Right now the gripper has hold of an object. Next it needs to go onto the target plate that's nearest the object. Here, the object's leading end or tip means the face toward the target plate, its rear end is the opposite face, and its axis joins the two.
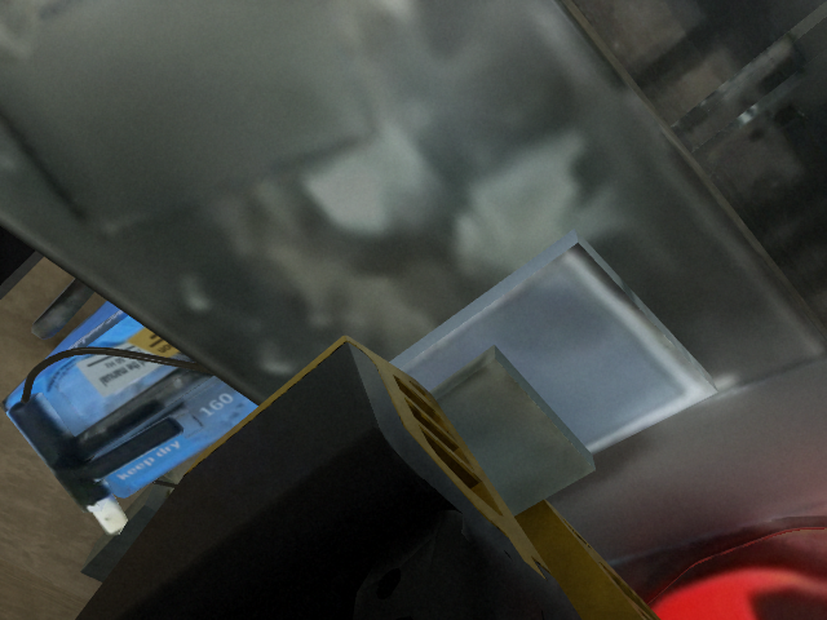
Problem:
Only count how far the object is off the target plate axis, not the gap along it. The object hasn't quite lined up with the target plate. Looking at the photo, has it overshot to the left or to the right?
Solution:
It has overshot to the left.
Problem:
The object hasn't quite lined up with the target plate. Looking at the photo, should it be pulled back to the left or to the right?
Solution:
It should be pulled back to the right.
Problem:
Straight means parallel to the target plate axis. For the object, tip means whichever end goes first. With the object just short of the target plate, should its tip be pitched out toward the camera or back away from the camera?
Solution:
Out toward the camera
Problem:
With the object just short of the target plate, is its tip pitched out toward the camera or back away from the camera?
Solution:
Back away from the camera
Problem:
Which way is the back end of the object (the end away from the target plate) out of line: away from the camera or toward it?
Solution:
Toward it
